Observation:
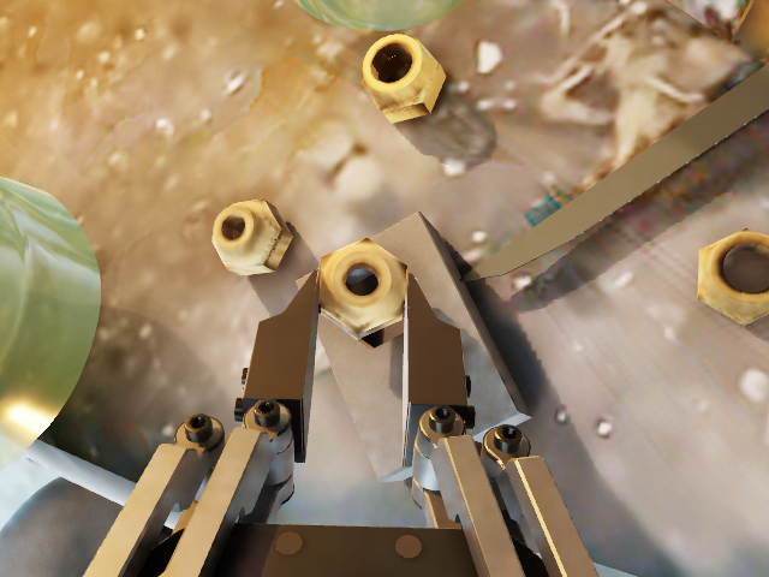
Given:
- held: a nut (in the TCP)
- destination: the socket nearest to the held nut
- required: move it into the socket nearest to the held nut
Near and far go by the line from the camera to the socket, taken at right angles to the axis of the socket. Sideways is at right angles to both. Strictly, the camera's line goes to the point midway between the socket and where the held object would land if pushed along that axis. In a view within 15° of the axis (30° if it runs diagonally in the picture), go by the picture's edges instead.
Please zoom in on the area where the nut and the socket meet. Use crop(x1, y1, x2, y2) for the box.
crop(270, 210, 470, 410)
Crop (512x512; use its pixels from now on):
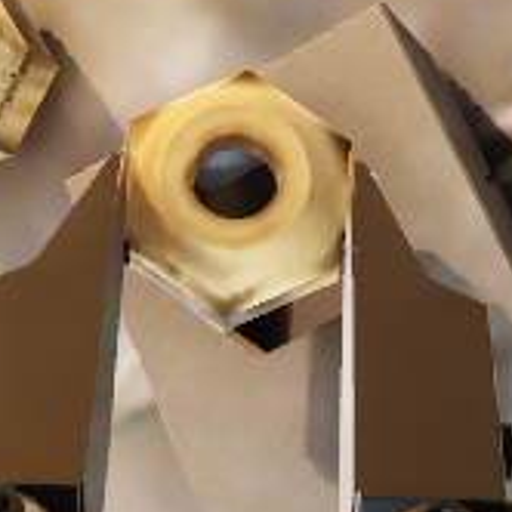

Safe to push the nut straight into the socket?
Not yet. Tilt the nut's rear end 10° down in the image and 18° away from the camera, pivoting on its leading end. Then guide it straight in.

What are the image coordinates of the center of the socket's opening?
[270, 234]

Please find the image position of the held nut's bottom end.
[235, 211]

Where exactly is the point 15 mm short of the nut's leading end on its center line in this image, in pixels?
[235, 183]

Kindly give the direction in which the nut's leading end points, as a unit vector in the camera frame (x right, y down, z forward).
[-0.03, 0.21, 0.98]

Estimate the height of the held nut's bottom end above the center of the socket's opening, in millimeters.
11 mm

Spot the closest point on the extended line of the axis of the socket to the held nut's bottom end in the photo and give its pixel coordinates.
[237, 214]

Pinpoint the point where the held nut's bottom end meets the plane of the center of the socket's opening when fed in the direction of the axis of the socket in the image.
[268, 231]
